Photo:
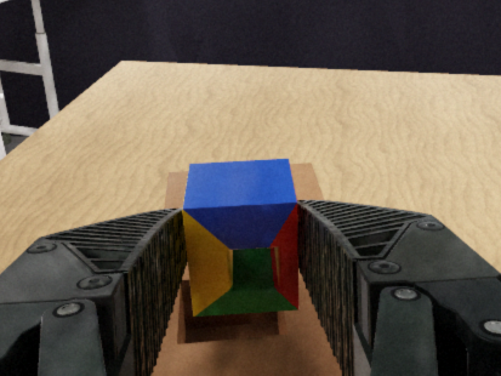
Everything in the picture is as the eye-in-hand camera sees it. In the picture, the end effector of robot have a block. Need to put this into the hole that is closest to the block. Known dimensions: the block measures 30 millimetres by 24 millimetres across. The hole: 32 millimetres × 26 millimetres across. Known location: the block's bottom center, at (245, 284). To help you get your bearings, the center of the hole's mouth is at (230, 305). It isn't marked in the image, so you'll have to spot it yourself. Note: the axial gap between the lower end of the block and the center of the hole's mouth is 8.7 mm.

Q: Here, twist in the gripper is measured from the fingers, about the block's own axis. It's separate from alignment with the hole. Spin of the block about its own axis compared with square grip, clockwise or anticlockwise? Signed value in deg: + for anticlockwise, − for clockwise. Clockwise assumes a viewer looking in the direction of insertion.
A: 0
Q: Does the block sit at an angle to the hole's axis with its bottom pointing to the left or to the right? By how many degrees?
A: 1° right
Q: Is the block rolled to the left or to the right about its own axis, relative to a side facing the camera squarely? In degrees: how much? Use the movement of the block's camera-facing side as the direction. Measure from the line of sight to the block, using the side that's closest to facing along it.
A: 1° left
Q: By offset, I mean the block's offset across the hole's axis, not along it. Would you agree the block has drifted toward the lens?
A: Yes
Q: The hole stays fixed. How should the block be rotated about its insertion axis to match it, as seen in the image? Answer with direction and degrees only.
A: counterclockwise 3 degrees
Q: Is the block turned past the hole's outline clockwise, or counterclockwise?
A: clockwise
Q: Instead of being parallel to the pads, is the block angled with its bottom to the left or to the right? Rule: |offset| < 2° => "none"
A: none
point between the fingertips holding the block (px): (242, 220)
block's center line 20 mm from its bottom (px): (242, 229)
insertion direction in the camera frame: [0.02, 0.93, 0.37]
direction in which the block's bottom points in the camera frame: [0.04, 0.93, 0.36]
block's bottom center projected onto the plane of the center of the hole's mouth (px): (246, 306)
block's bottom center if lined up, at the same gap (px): (229, 283)
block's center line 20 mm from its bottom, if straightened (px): (243, 230)
